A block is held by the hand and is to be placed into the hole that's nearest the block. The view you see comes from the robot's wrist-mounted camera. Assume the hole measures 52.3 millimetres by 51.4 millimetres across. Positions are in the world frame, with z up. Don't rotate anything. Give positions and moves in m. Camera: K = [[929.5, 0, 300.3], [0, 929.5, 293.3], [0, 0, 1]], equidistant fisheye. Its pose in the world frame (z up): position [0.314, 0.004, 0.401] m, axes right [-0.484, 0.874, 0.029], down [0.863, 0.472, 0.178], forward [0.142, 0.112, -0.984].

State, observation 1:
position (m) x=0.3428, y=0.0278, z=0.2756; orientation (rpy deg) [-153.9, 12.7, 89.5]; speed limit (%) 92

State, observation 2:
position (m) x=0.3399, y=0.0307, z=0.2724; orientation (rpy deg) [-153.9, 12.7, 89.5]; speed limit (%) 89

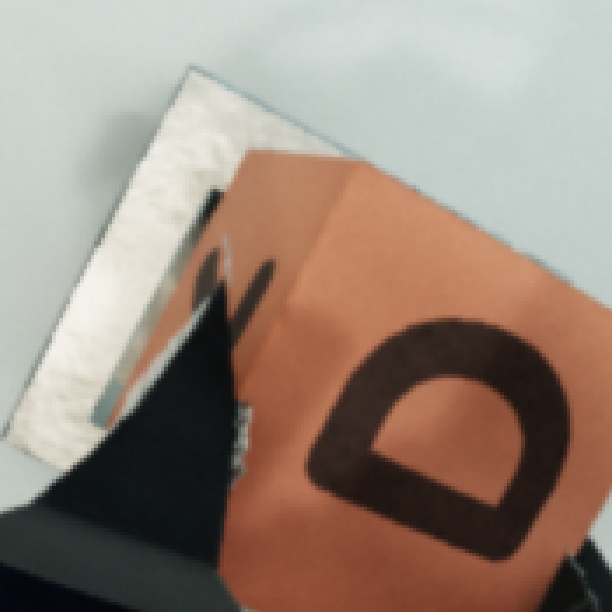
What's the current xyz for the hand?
x=0.3399, y=0.0307, z=0.2724

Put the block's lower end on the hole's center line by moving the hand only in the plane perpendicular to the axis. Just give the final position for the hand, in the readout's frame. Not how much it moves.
x=0.3511, y=0.0292, z=0.2724

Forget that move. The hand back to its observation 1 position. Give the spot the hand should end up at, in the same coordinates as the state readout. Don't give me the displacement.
x=0.3428, y=0.0278, z=0.2756

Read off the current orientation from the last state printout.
[-153.9, 12.7, 89.5]
